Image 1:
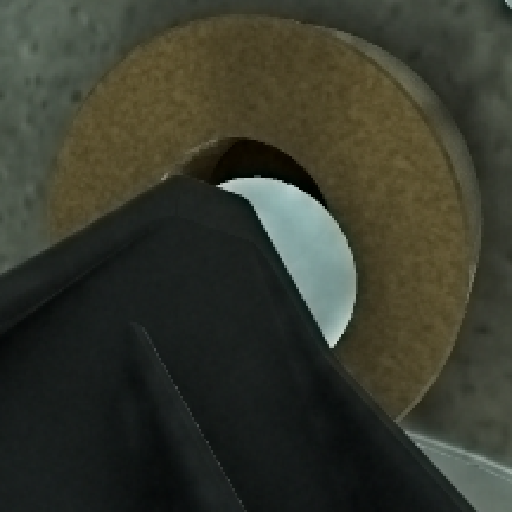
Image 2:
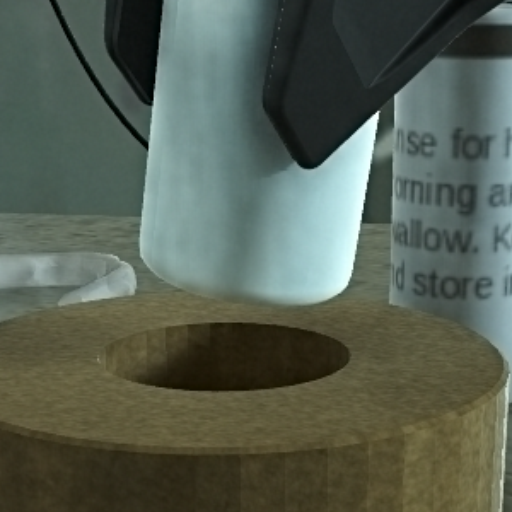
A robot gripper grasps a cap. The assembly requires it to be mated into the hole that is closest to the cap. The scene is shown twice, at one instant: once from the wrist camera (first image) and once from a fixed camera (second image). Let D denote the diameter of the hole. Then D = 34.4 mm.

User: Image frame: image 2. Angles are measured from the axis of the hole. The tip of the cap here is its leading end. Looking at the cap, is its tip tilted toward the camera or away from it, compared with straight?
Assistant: away

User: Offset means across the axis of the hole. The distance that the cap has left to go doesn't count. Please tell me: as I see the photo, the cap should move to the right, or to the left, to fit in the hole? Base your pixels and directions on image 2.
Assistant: To the left

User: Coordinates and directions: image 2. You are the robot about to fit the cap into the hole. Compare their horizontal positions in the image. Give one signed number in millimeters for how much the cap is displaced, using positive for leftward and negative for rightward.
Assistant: -2.8 mm

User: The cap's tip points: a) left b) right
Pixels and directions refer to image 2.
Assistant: a

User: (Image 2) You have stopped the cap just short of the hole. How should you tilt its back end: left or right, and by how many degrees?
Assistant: Left, 8°

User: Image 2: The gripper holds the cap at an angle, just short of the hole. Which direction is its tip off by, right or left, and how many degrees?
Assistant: Left, 8 degrees

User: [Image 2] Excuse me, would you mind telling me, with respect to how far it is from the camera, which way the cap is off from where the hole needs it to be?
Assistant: Too far from the camera
